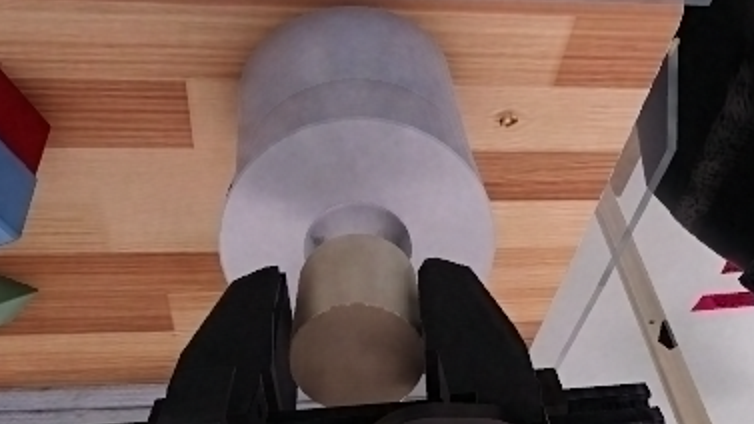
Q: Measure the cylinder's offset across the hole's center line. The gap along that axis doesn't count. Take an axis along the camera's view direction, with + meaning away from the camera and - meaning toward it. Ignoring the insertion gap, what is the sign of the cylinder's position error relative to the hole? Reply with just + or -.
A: -
